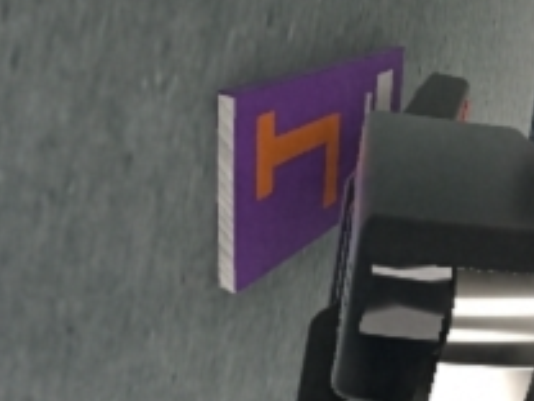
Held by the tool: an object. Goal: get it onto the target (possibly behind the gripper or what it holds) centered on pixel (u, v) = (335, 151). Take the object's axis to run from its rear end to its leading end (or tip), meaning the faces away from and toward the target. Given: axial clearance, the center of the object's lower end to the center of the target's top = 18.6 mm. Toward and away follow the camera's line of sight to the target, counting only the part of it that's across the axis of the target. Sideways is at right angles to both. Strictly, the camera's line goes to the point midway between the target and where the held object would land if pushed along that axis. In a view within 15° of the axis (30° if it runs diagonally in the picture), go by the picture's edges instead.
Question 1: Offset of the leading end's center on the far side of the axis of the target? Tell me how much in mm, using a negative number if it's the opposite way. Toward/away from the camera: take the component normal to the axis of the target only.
+5.4
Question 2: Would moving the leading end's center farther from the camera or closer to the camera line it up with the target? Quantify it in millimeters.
5.4 mm closer
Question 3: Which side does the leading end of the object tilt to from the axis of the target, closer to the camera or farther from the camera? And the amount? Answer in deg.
13 degrees closer
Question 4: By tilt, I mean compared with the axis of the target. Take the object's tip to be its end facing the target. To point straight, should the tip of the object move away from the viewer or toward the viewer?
away
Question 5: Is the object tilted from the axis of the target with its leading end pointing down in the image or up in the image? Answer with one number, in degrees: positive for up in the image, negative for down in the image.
+1
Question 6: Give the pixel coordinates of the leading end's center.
(383, 188)
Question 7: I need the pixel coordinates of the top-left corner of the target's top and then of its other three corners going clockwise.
(235, 93), (405, 45), (394, 183), (235, 295)
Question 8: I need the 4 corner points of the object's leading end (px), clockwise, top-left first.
(427, 73), (404, 193), (318, 345), (344, 177)
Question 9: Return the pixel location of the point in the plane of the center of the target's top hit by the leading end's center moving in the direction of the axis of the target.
(336, 176)
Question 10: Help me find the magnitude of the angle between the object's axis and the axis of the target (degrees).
13
